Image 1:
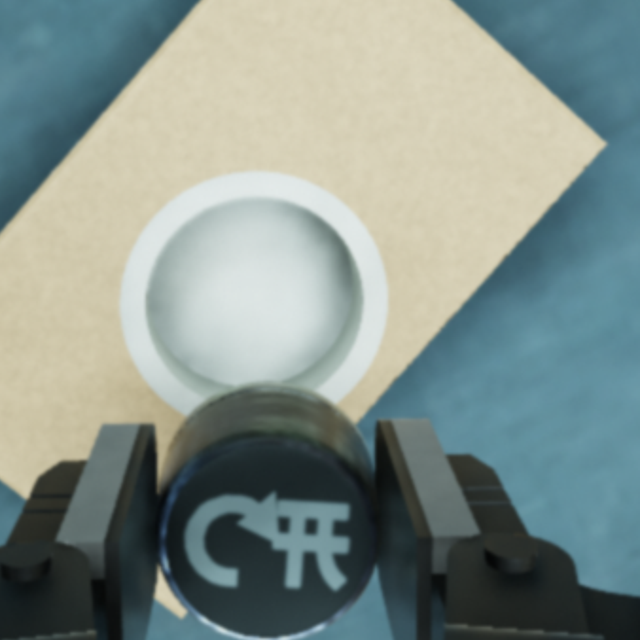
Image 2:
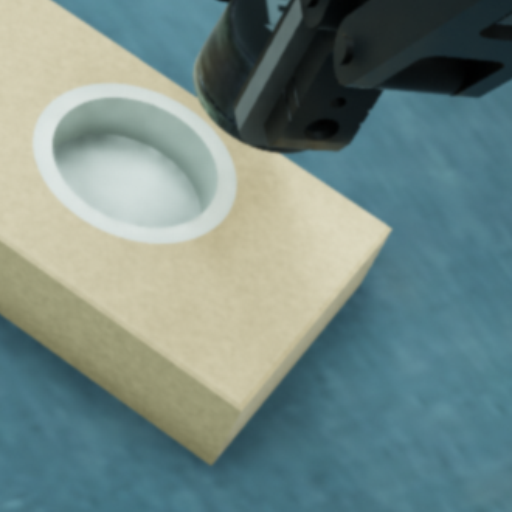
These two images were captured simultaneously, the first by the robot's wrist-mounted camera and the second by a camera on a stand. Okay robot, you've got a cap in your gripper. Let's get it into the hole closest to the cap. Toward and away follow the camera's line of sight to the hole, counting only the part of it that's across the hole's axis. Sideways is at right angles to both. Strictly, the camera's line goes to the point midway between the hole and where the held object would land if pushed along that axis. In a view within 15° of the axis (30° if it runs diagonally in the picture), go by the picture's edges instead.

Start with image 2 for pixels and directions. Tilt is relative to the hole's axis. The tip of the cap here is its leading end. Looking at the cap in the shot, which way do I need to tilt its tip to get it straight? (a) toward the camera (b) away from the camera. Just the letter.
a
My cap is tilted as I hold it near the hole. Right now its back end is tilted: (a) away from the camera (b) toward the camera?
b
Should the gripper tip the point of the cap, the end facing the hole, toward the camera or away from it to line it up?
Toward the camera
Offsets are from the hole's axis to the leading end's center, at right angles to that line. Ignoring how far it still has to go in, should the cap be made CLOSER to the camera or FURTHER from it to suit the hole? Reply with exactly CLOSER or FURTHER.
CLOSER
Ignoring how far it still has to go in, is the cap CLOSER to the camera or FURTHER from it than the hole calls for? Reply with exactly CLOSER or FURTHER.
FURTHER
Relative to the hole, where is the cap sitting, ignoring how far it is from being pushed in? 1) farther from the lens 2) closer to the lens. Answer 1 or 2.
1
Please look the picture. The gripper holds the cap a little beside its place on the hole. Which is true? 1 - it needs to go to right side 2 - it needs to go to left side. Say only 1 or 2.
2
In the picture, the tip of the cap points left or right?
left
